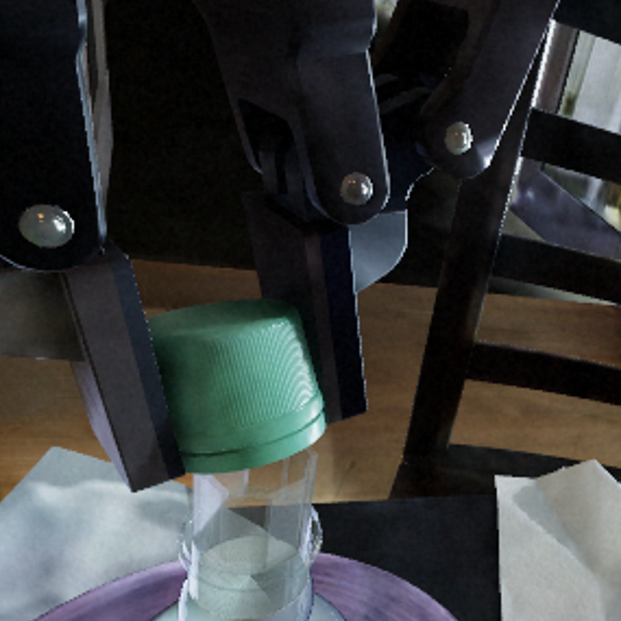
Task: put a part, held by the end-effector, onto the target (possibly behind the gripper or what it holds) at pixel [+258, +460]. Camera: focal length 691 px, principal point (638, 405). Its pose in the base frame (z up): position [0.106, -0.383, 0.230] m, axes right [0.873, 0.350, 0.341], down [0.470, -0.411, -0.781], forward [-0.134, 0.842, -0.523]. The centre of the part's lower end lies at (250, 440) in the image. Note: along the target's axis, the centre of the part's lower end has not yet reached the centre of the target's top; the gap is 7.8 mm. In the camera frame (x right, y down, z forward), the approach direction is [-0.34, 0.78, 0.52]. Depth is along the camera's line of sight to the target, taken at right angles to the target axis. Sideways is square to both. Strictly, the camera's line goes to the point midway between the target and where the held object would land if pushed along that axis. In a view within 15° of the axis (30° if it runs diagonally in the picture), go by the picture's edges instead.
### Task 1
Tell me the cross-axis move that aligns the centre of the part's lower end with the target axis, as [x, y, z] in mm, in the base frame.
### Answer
[-1.3, 3.7, 0.0]
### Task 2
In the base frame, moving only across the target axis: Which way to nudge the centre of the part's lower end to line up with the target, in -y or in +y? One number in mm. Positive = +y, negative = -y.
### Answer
3.7
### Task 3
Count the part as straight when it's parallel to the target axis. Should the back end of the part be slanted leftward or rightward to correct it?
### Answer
It should be slanted rightward.
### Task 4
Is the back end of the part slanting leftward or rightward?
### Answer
It slants leftward.
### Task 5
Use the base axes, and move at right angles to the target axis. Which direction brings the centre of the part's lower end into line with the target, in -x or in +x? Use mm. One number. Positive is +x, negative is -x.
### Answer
-1.3
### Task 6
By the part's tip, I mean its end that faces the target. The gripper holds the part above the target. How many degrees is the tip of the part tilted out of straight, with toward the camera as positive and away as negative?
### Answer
+19°
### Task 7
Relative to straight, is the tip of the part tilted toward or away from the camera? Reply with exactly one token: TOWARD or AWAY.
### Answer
TOWARD
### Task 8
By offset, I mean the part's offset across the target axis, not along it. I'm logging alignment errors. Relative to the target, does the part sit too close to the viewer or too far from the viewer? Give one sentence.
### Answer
It sits too close to the viewer.
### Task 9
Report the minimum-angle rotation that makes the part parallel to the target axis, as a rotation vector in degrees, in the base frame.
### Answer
[2, 24, 0]
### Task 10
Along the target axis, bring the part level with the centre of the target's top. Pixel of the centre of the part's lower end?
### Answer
(248, 473)
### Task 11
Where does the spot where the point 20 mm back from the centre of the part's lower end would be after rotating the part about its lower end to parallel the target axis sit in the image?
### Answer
(255, 346)
